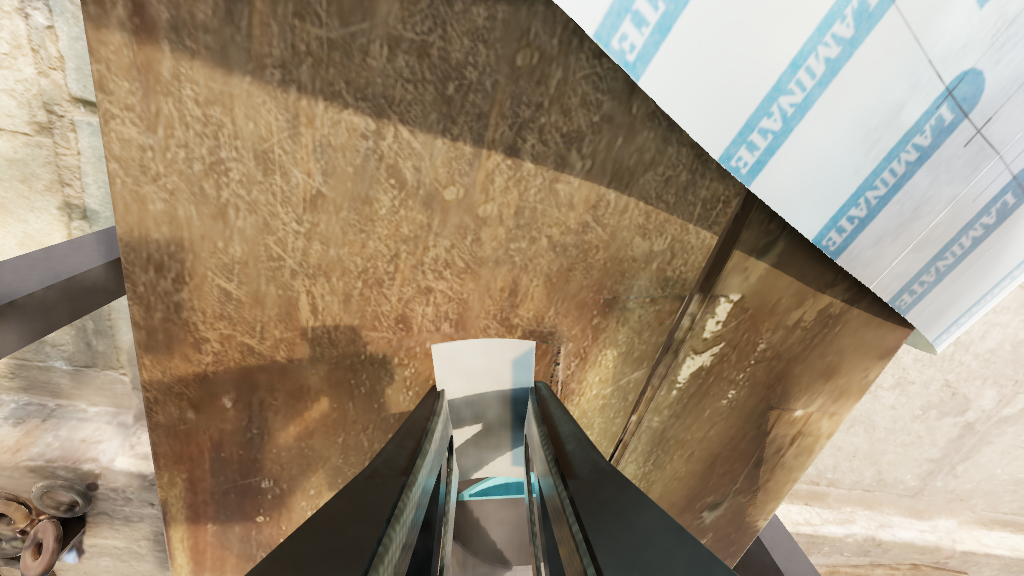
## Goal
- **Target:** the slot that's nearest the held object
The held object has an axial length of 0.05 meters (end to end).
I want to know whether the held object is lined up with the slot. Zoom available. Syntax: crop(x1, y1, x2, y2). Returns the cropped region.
crop(340, 286, 630, 576)
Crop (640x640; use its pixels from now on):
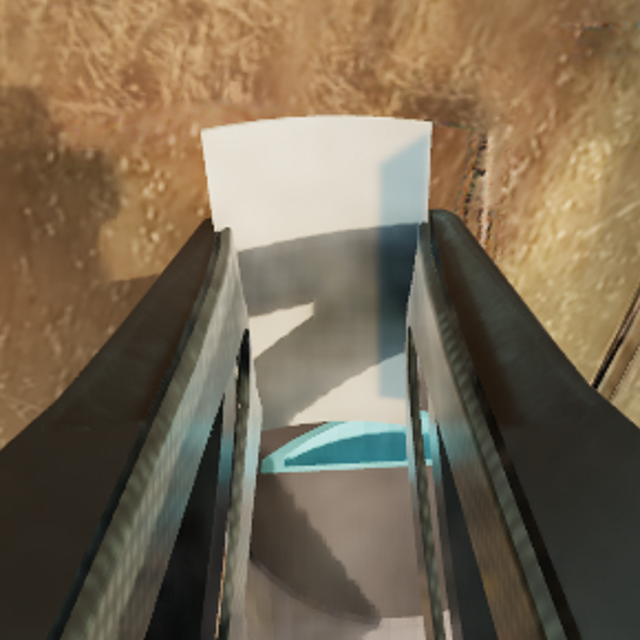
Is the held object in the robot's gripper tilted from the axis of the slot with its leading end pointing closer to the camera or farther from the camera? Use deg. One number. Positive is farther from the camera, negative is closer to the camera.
6
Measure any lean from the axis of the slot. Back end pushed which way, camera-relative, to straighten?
Away from the camera.
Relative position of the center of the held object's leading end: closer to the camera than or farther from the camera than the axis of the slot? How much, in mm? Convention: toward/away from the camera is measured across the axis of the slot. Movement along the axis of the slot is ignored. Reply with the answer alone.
closer, 0.6 mm
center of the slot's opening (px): [390, 436]
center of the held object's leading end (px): [330, 425]
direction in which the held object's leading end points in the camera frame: [0.00, 0.86, 0.52]
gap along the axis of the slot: 3.2 mm
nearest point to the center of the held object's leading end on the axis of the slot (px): [390, 419]
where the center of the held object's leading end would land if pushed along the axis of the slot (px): [331, 442]
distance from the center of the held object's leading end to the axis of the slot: 7.8 mm
